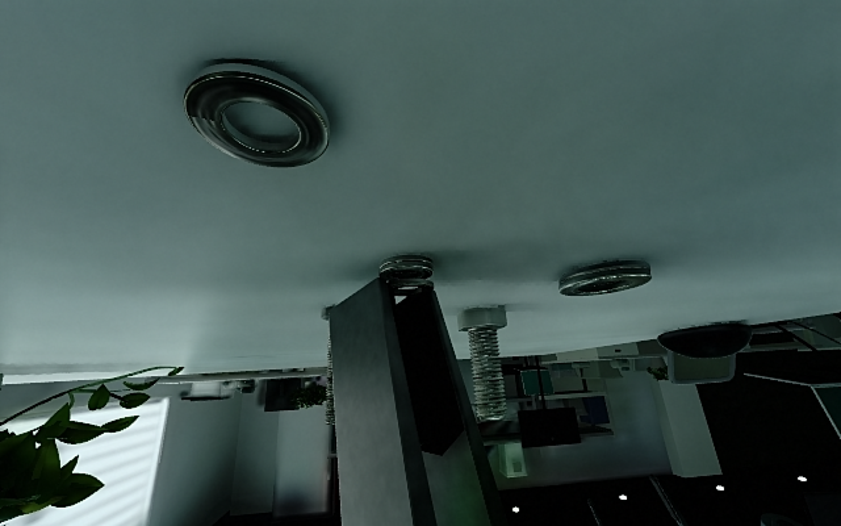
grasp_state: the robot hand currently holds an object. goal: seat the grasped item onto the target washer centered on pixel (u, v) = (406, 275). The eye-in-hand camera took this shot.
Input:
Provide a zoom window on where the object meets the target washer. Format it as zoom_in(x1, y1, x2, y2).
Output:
zoom_in(330, 210, 470, 350)
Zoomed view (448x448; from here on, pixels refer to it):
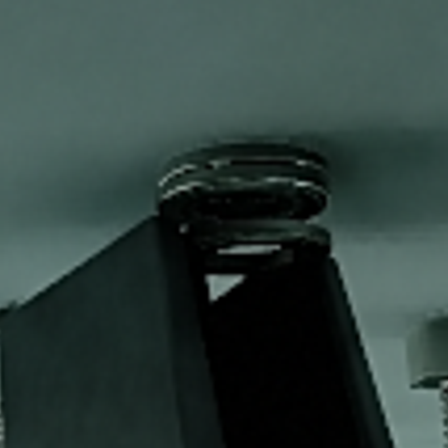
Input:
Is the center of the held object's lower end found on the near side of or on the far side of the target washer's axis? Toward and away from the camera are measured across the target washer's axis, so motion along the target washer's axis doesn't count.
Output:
Far side
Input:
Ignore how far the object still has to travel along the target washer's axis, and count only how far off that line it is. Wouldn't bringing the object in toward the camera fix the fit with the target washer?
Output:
Yes
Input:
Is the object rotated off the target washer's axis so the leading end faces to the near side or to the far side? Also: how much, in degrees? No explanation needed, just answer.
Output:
0.4° to the far side
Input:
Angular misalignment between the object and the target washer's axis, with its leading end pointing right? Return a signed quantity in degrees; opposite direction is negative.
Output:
-0.3
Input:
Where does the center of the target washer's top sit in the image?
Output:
[243, 209]
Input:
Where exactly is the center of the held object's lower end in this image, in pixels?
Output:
[248, 241]
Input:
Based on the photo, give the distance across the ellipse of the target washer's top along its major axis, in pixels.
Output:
173
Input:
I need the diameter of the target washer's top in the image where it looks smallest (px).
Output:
50
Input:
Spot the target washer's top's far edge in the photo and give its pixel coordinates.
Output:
[244, 232]
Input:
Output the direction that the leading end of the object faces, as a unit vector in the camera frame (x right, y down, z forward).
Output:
[-0.06, -0.94, 0.32]
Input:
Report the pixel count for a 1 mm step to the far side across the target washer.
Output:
2.5
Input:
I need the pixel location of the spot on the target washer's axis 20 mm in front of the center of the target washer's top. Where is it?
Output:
[250, 390]
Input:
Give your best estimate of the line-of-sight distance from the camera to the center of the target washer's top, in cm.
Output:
11.9 cm
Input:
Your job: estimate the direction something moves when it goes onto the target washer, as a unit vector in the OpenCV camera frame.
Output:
[-0.05, -0.95, 0.32]
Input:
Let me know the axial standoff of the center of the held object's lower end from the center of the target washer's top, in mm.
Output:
2
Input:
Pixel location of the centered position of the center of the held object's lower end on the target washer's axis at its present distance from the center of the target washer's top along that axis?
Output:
[243, 227]
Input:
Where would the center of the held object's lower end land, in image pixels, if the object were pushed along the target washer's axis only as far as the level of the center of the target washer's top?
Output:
[248, 224]
